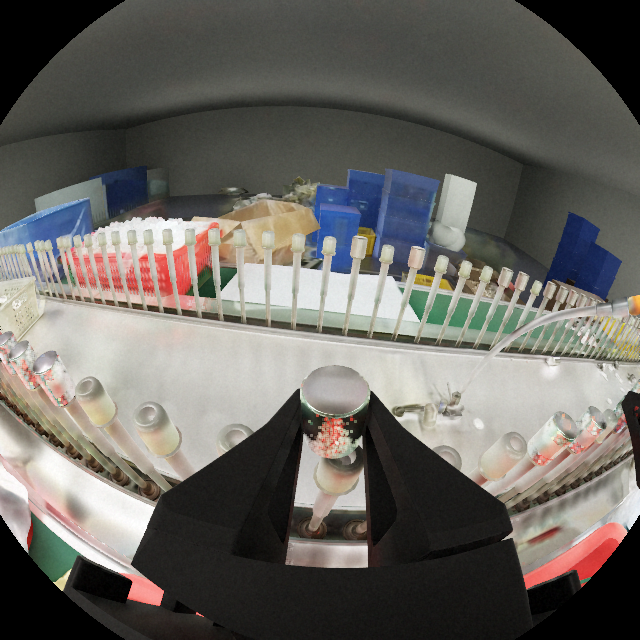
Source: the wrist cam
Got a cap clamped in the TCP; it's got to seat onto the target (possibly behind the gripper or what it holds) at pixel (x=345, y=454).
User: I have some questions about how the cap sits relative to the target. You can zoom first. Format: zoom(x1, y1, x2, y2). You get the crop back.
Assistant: zoom(270, 380, 410, 520)
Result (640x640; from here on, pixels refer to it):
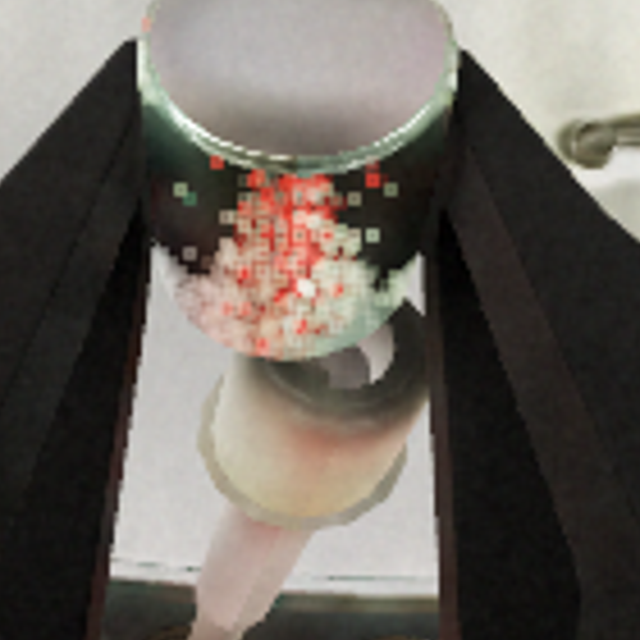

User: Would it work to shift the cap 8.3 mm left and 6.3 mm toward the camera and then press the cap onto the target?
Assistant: Not yet. That move goes the wrong way. Swing the cap's top 6° right, pivoting on its bottom. Move the cap 8.3 mm right and 6.3 mm toward the camera. Then guide it straight on.
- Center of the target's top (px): (343, 340)
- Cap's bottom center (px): (287, 244)
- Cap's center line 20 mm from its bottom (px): (293, 128)
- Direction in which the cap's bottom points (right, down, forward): [0.01, 0.83, 0.56]
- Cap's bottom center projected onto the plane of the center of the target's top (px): (281, 263)
